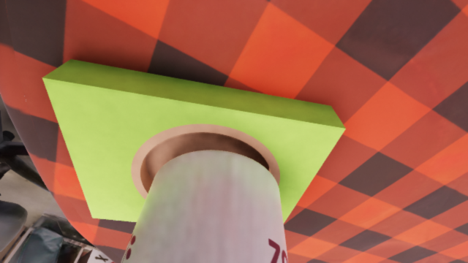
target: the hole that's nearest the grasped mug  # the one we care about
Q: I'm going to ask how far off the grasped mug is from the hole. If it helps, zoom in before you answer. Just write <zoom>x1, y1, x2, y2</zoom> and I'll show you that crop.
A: <zoom>120, 3, 380, 263</zoom>
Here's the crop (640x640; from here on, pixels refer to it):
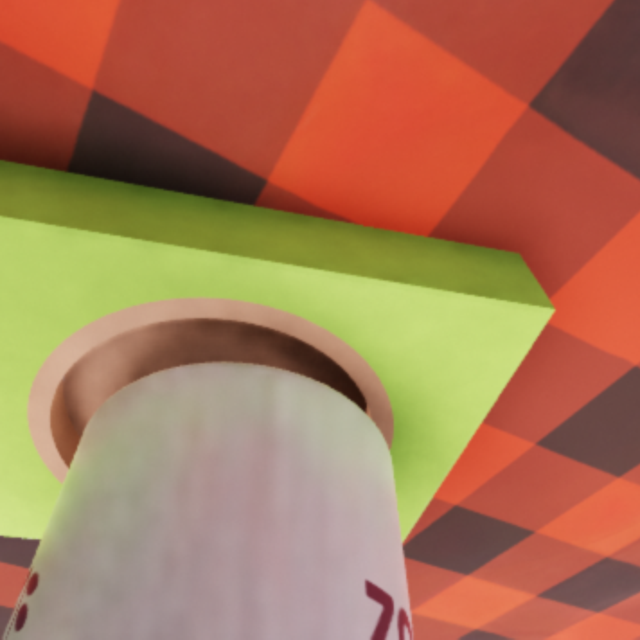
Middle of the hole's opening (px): [213, 444]
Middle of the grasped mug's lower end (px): [237, 466]
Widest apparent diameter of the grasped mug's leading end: 299 px
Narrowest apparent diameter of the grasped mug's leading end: 184 px
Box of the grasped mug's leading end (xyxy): [89, 358, 387, 542]
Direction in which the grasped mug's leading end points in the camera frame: [0.04, -0.64, 0.77]
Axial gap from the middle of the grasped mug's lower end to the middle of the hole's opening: 2.1 mm
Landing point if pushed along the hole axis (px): [238, 460]
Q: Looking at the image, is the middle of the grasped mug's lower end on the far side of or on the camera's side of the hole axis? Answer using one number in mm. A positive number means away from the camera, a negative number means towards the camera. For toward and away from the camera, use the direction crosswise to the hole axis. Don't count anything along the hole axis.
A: 6.2
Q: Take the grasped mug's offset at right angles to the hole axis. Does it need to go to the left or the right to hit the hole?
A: left
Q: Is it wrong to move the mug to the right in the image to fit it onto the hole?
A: Yes
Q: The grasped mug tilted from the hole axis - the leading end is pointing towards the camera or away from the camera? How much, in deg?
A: Towards, 1°
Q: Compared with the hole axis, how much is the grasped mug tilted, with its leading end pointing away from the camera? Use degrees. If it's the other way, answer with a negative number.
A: -1
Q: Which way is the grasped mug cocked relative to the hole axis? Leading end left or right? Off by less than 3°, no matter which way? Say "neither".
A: neither
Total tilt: 3°
